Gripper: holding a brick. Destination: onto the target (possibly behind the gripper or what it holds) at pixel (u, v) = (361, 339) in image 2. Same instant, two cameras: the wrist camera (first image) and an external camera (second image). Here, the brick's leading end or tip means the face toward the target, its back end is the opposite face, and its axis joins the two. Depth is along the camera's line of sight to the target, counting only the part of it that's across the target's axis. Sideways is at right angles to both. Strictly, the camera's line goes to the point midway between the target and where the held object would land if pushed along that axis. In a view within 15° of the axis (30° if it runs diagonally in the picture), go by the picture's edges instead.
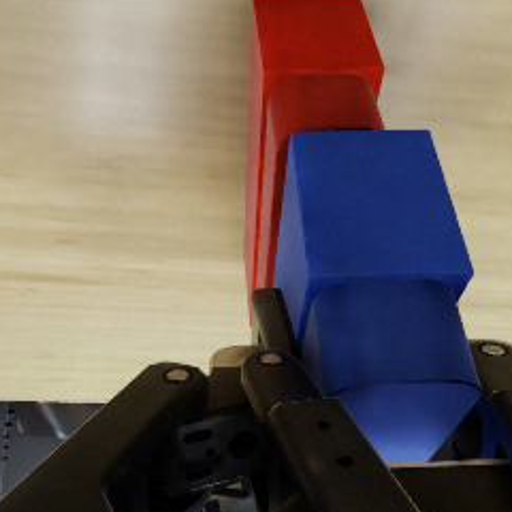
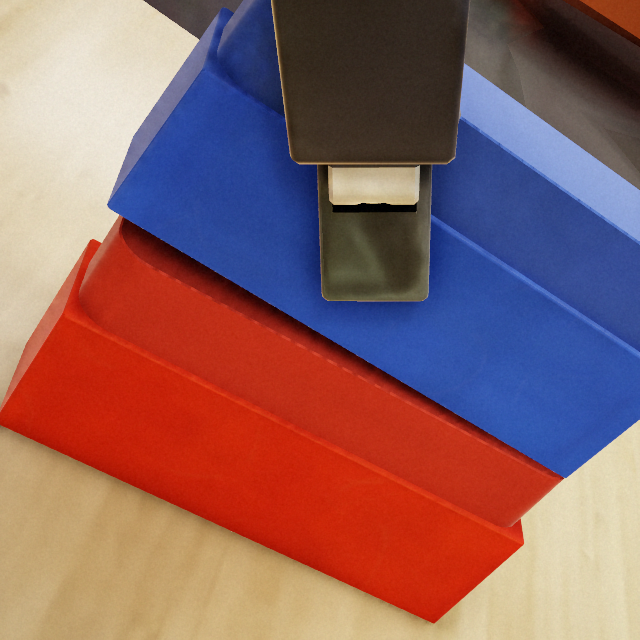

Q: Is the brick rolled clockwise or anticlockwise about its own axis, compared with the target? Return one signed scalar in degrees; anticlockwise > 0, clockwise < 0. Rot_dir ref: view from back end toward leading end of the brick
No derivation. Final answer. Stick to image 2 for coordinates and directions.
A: 0

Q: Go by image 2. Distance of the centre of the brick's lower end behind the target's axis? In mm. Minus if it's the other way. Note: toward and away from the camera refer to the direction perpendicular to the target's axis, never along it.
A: 2

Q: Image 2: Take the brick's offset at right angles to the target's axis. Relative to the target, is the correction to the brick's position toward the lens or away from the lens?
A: Toward the lens

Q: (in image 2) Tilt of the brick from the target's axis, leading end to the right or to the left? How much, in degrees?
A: 3° left

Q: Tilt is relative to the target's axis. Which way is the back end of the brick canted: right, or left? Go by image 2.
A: It's canted right.

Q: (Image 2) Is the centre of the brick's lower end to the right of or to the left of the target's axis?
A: Left

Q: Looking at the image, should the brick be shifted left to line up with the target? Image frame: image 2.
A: No

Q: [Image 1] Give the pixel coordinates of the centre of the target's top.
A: (310, 278)

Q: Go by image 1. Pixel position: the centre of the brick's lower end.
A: (324, 281)

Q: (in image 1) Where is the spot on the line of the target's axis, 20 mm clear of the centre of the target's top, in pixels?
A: (320, 336)

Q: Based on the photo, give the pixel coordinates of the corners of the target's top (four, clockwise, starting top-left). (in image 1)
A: (276, 129), (398, 125), (331, 369), (256, 373)

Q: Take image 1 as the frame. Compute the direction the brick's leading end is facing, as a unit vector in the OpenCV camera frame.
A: [-0.02, -0.79, 0.61]

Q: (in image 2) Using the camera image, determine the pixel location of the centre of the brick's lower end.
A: (356, 312)

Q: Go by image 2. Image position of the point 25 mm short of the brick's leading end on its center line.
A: (424, 241)

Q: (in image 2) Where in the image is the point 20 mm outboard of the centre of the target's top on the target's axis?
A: (411, 280)

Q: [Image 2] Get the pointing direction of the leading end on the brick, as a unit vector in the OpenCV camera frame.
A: [-0.58, 0.63, 0.52]

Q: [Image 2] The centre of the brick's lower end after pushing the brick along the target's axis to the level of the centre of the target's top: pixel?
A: (348, 323)

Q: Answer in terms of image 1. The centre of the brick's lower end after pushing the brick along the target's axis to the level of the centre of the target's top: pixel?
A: (322, 271)

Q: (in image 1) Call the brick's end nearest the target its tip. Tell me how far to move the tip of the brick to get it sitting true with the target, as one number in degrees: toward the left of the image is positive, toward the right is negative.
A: 2°

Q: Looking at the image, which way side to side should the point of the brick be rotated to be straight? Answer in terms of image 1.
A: Left
